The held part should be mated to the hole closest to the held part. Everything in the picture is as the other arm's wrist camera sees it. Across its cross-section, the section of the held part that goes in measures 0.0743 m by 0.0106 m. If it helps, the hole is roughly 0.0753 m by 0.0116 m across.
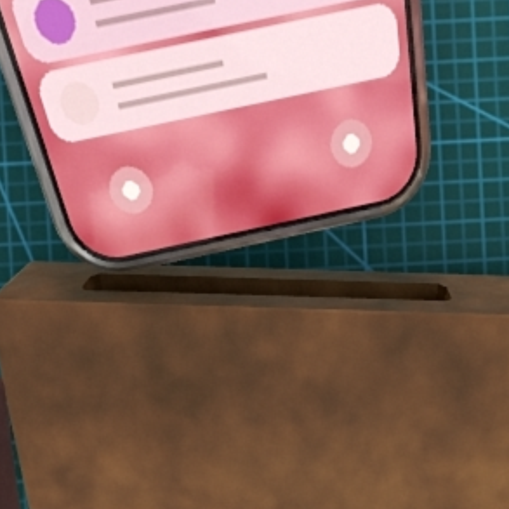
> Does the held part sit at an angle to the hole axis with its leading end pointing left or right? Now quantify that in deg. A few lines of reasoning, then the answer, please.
Leading end at (254, 240)
30 mm back along its center line: (220, 72)
If it were straight, that would be at (251, 70)
The difference has a component of 31.2 px left
At about 5.51 px/mm, that's 31.2 / 5.51 = 5.7 mm
Its back end leans asin(5.7 / 30) = 11° that way, so its leading end points right
Answer: Right, 11°

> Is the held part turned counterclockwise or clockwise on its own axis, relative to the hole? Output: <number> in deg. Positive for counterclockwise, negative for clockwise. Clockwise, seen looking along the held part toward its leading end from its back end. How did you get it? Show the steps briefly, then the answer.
Across its leading end, its midline runs from (104, 272) to (401, 208)
Matched to the hole, that would run from (107, 265) to (406, 214)
So it's rolled about 10° counterclockwise
Answer: +10

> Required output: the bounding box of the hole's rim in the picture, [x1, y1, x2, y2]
[79, 273, 452, 301]

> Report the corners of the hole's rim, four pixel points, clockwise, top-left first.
(93, 273), (445, 283), (452, 301), (79, 289)

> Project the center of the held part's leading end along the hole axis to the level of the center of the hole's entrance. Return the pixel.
(254, 282)

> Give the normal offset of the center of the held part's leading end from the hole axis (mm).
3.8 mm
